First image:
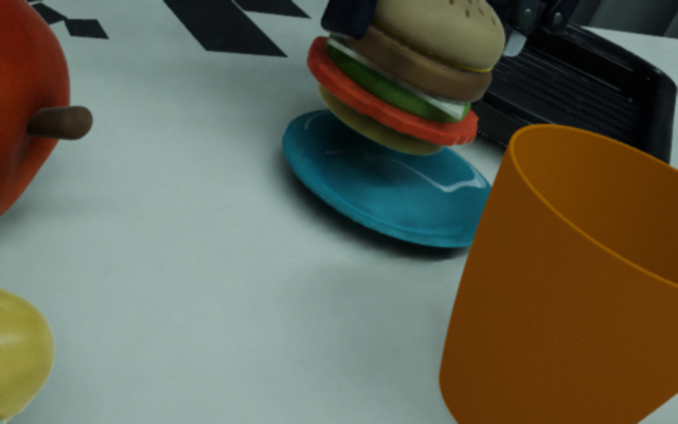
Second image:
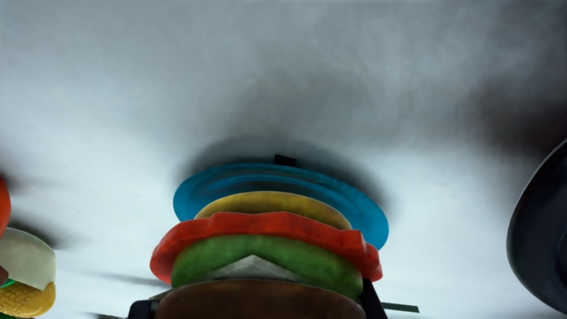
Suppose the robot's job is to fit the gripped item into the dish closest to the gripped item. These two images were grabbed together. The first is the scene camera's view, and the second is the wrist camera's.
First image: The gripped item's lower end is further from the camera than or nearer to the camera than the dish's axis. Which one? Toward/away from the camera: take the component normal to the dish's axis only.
Further
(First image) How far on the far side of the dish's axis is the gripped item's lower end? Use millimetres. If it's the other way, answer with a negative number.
+17.3
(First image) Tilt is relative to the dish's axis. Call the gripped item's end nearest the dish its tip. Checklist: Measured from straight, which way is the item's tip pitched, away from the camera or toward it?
The tip is pitched 4.6° toward the camera.
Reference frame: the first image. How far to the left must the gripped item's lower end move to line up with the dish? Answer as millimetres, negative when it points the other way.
-15.6
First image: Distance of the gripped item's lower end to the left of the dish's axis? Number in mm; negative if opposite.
+15.6
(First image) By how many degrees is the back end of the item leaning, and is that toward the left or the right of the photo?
4.7°, toward the right.
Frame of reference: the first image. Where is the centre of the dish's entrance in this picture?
(395, 170)
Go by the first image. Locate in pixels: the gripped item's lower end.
(377, 118)
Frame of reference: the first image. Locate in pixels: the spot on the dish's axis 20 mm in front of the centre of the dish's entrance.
(413, 129)
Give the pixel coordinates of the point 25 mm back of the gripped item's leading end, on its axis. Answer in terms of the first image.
(404, 68)
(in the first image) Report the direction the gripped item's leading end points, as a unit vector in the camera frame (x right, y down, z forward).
[-0.42, 0.79, 0.44]
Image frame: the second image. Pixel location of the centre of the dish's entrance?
(277, 229)
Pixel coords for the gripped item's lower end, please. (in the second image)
(272, 229)
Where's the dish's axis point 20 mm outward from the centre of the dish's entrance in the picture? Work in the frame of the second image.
(270, 272)
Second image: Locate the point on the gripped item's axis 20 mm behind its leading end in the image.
(269, 281)
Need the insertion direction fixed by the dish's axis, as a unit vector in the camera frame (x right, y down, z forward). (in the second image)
[0.15, -0.78, 0.60]
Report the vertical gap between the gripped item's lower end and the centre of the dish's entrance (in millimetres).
11.0 mm
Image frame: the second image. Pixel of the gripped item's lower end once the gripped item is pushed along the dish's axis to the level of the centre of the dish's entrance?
(276, 204)
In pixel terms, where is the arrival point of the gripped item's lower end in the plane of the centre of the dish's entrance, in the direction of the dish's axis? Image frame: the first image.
(368, 140)
